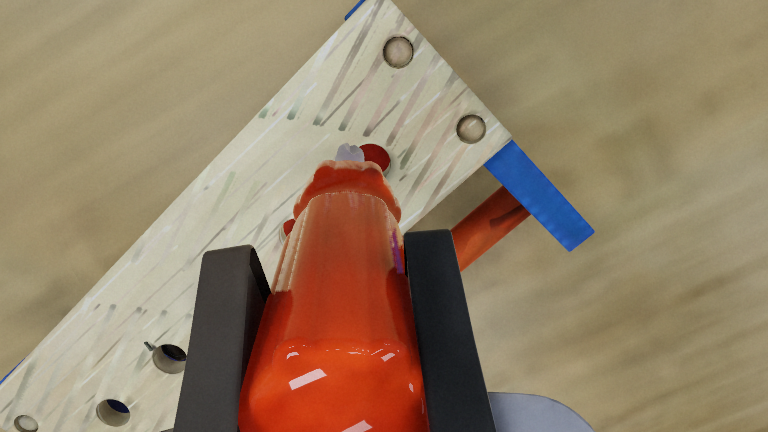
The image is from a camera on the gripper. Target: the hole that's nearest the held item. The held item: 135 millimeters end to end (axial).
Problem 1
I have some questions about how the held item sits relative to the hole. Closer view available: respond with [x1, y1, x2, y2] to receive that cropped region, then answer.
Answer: [300, 60, 430, 190]
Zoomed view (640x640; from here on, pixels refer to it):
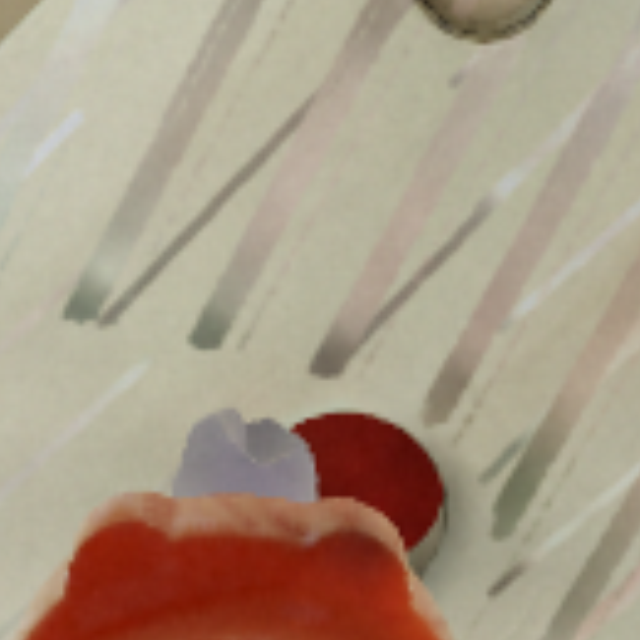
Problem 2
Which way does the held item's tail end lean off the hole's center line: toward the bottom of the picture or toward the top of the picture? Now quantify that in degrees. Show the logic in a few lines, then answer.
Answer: Leading end at (241, 441)
30 mm back along its center line: (239, 566)
If it were straight, that would be at (205, 558)
The difference has a component of 8.3 px toward the bottom of the picture
At about 16.32 px/mm, that's 8.3 / 16.32 = 0.5 mm
Its tail end leans asin(0.5 / 30) = 1° that way, so its leading end points toward the top of the picture
Answer: down, 1 degree
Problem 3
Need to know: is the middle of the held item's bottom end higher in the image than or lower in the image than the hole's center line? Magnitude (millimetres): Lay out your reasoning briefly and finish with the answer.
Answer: Leading end at (241, 441), hole at (346, 509)
Gap along the axis ≈ 12.1 mm
Pushed straight in, it lands at (252, 403)
Its miss has a component of 105.5 px toward the top of the picture
Scale that way ≈ 13.19 px/mm
Offset = 105.5 / 13.19 = 8.0 mm
Answer: higher, 8.0 mm
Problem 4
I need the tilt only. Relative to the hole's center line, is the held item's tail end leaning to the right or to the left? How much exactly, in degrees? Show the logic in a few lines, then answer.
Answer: Leading end at (241, 441)
30 mm back along its center line: (239, 566)
If it were straight, that would be at (205, 558)
The difference has a component of 33.6 px to the right
At about 16.9 px/mm, that's 33.6 / 16.9 = 2.0 mm
Its tail end leans asin(2.0 / 30) = 4° that way, so its leading end points to the left
Answer: right, 4 degrees
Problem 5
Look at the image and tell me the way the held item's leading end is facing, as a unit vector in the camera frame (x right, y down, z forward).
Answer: [-0.06, -0.36, 0.93]
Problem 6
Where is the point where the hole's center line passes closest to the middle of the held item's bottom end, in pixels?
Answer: (340, 552)
